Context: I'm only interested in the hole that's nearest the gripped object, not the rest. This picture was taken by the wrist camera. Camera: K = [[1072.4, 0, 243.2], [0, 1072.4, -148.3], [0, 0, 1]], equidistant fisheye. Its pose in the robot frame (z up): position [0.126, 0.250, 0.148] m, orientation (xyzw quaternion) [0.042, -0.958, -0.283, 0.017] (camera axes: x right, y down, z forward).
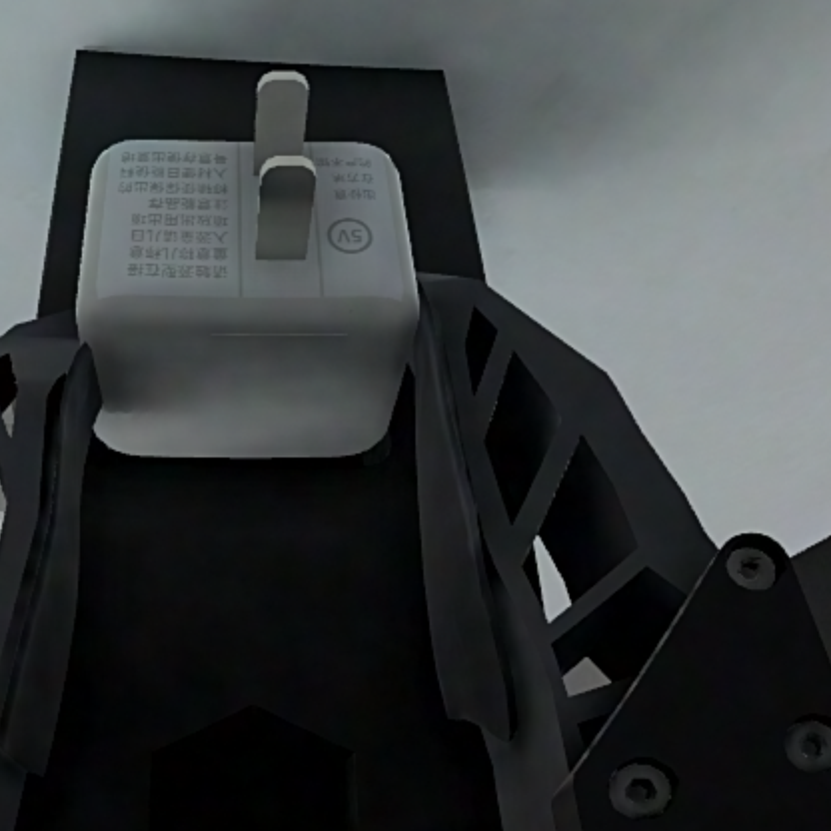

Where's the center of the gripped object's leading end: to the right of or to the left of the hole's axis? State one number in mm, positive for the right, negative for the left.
-1.4
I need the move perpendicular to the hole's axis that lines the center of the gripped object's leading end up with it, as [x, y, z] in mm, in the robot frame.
[-1.9, 0.0, -3.0]
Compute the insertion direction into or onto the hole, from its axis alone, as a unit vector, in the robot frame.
[0.00, 1.00, 0.00]
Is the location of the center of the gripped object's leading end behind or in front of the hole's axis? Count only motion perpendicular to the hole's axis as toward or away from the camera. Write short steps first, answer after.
Leading end at (238, 383), hole at (248, 380)
Gap along the axis ≈ 4.3 mm
Pushed straight in, it lands at (235, 397)
Its miss has a component of 19.3 px toward the viewer
Scale that way ≈ 5.82 px/mm
Offset = 19.3 / 5.82 = 3.3 mm
=> in front
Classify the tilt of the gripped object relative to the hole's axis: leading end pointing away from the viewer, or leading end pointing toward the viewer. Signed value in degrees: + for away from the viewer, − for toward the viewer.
-1
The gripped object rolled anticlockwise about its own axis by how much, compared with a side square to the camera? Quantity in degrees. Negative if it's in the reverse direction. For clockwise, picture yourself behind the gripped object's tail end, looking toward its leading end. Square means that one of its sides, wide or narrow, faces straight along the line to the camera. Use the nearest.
4
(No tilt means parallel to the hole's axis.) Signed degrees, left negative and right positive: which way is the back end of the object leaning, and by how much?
-3°
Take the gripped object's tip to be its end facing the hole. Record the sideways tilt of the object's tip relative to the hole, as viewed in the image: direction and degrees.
Right, 3°
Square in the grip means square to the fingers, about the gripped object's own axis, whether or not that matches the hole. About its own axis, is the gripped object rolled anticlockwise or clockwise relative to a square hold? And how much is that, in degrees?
1 deg clockwise
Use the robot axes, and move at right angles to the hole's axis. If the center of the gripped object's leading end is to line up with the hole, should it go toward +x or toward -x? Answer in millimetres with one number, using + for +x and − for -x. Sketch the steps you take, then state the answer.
Move to the right ≈ 1.4 mm, along [-0.99, 0.00, 0.17]
Move away from the viewer ≈ 3.3 mm, along [-0.17, 0.00, -0.99]
x: 1.4 × -0.99 + 3.3 × -0.17 = -1.9 mm
=> -1.9
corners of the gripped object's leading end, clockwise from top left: (122, 308), (351, 310), (366, 460), (111, 458)
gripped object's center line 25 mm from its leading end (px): (244, 283)
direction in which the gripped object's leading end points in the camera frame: [-0.04, 0.86, 0.51]
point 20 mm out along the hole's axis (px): (262, 308)
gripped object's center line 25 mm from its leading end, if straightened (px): (255, 288)
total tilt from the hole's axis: 4 deg
